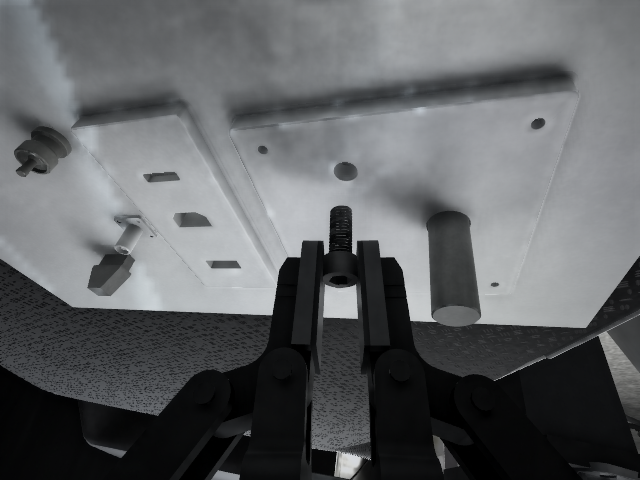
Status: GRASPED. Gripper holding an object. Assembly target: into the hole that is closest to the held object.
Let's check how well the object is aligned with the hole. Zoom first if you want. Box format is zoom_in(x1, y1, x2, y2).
zoom_in(260, 130, 410, 280)
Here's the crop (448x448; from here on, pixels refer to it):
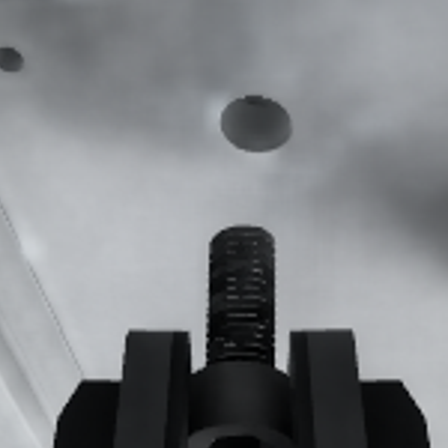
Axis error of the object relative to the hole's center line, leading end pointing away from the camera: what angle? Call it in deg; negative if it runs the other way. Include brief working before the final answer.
If it were straight, the object would be seen about 47° from end-on
It's seen about 54° from end-on
Its rear end leans 54 - 47 = 7° away from the camera, so its leading end points towards the camera
So: -7
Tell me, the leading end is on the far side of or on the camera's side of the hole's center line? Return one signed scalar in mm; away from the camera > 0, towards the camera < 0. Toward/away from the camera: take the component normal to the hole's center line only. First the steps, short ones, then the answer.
Leading end at (242, 243), hole at (255, 125)
Gap along the axis ≈ 12.2 mm
Pushed straight in, it lands at (253, 176)
Its miss has a component of 50.4 px away from the camera
Scale that way ≈ 5.8 px/mm
Offset = 50.4 / 5.8 = 8.7 mm
So: 8.7
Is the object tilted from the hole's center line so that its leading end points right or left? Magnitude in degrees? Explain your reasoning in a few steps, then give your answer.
Leading end at (242, 243)
20 mm back along its center line: (240, 384)
If it were straight, that would be at (221, 371)
The difference has a component of 20.7 px right
At about 8.73 px/mm, that's 20.7 / 8.73 = 2.4 mm
Its rear end leans asin(2.4 / 20) = 7° that way, so its leading end points left
So: 7 degrees left
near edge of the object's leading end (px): (246, 223)
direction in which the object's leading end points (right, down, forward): [0.04, -0.85, 0.52]
